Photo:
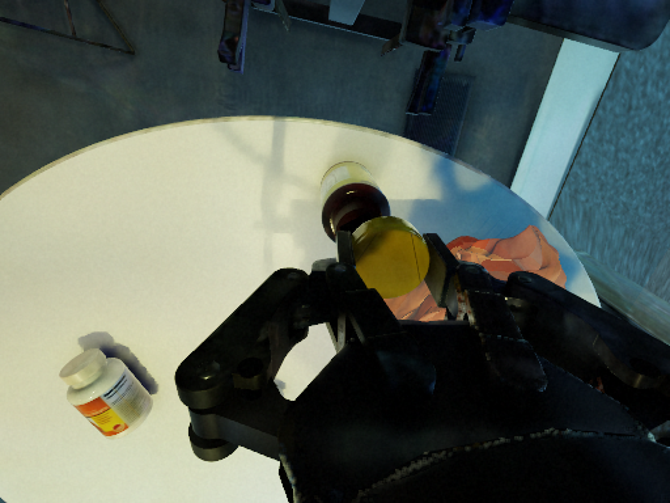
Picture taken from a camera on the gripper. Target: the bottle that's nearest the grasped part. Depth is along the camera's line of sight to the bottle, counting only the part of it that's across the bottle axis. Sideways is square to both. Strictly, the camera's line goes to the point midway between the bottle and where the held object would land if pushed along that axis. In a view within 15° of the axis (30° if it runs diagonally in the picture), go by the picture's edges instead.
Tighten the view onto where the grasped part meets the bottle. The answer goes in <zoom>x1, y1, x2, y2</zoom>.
<zoom>270, 180, 420, 330</zoom>
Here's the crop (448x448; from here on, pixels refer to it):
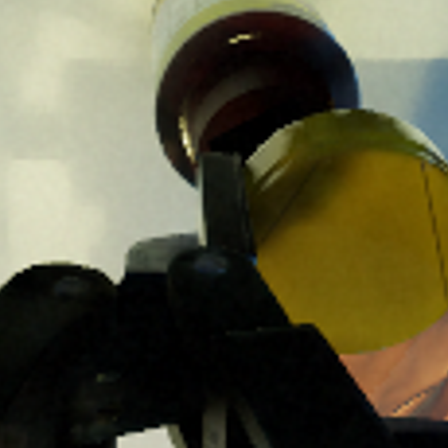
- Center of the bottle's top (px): (272, 159)
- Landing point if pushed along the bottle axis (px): (308, 135)
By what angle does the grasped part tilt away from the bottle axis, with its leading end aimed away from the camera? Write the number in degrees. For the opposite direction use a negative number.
-1
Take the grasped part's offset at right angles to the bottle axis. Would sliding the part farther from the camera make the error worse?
No
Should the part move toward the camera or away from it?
away
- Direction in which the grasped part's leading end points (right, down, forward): [-0.04, -0.47, 0.88]
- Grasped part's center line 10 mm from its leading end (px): (351, 241)
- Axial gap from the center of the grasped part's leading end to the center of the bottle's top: 36.4 mm
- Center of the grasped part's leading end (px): (341, 213)
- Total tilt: 1°
